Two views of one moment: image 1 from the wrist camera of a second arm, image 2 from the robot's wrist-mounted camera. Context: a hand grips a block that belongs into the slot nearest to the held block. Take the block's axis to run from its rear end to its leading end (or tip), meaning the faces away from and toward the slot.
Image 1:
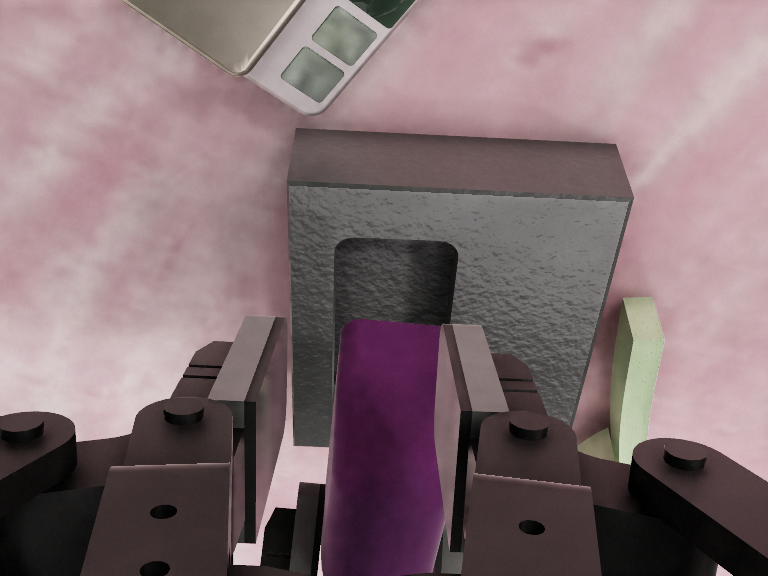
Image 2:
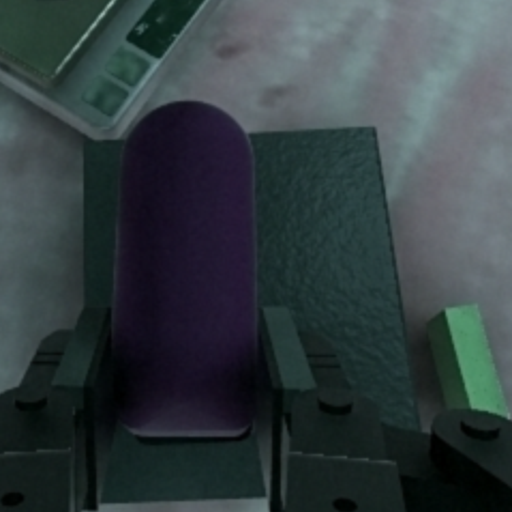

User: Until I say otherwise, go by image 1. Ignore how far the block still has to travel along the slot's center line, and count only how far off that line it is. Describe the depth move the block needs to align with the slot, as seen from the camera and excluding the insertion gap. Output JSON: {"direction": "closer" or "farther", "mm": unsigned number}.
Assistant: {"direction": "closer", "mm": 2}
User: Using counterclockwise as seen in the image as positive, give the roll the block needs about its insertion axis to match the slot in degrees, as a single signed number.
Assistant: 3
